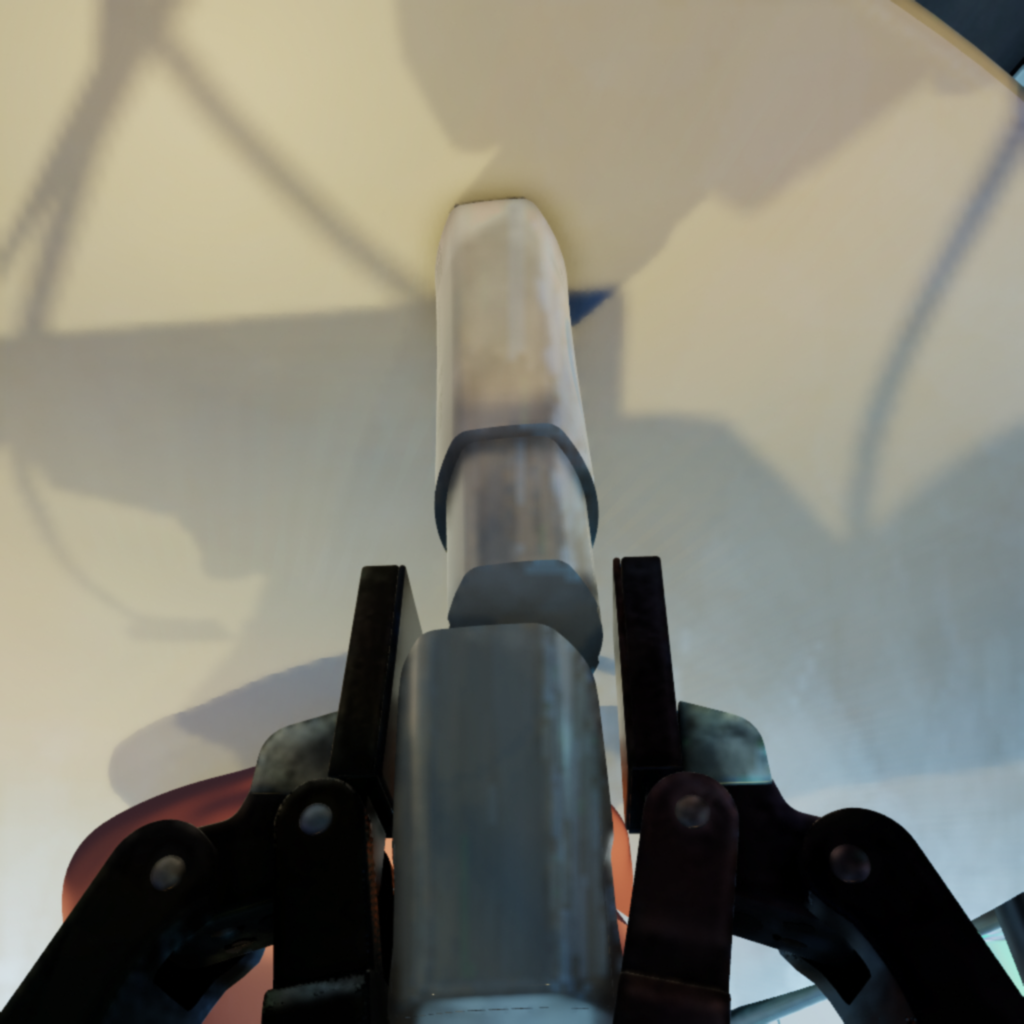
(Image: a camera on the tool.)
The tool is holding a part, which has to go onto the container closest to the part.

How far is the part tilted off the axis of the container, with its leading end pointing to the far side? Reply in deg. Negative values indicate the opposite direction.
-6
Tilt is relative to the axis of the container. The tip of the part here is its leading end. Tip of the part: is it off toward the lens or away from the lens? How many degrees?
Toward the lens, 6°
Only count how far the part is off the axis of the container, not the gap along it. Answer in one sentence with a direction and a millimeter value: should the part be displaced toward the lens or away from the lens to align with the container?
It should be displaced 2 mm away from the lens.
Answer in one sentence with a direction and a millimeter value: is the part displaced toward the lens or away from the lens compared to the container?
It is displaced 2 mm toward the lens.
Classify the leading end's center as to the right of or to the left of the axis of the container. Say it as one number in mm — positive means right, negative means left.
-4
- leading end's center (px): [499, 697]
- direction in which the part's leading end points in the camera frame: [-0.03, -0.81, 0.59]
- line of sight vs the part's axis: 65°
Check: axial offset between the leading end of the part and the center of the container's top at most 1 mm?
no
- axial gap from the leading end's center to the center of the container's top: 11 mm
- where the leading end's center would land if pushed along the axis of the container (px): [497, 637]
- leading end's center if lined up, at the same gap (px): [528, 702]
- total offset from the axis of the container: 5 mm
